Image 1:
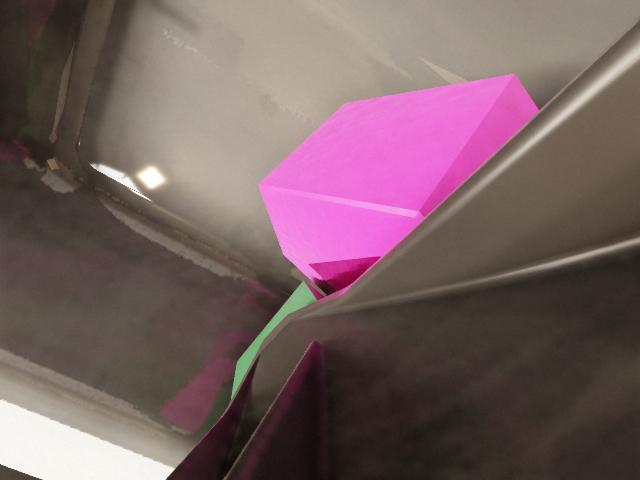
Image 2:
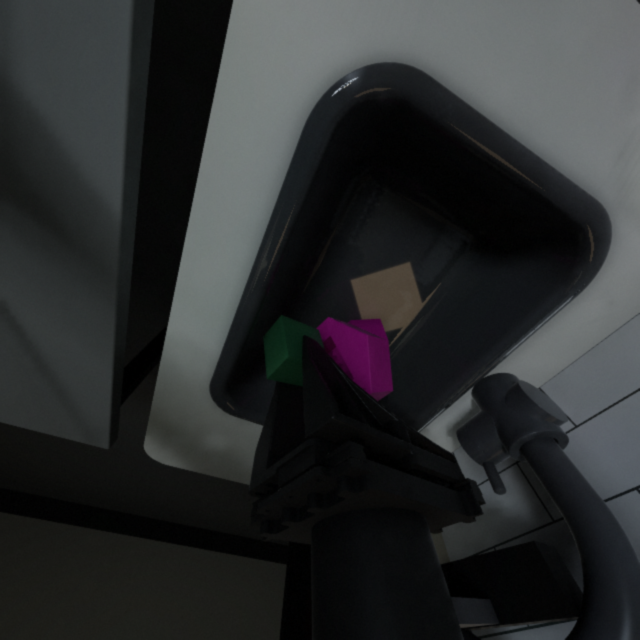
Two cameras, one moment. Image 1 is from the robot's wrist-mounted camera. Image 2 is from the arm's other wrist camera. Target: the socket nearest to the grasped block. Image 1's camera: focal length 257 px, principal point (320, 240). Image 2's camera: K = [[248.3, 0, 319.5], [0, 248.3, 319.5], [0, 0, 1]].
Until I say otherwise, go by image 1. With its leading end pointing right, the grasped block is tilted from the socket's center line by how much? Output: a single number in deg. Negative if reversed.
4
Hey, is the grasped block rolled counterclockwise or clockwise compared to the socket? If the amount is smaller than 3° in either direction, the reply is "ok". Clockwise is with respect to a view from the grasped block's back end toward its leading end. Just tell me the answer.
ok
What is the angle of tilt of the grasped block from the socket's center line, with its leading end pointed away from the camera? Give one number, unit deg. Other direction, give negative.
-15
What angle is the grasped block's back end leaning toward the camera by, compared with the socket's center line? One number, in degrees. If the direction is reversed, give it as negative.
-15
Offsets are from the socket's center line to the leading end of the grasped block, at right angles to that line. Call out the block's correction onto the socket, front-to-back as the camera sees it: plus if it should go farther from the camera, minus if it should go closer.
-12 mm
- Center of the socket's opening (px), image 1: (368, 295)
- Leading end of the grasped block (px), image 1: (347, 321)
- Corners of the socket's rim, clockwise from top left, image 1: (307, 263), (380, 256), (465, 344), (362, 316)
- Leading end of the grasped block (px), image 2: (314, 357)
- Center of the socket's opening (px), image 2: (329, 366)
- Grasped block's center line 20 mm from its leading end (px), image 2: (293, 351)
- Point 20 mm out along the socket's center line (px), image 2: (312, 365)
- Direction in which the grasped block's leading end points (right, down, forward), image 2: [0.76, 0.32, 0.57]
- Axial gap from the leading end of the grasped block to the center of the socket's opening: 7 mm
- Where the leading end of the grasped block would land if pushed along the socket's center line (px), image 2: (319, 358)
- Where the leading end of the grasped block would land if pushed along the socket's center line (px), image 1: (360, 303)
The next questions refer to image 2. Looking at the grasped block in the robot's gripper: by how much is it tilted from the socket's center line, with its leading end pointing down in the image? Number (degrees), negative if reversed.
10
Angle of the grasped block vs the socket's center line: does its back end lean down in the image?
No
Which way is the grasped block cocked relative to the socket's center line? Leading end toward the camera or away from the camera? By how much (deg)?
Toward, 13°
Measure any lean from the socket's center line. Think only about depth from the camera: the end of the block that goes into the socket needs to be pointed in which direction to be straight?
Away from the camera
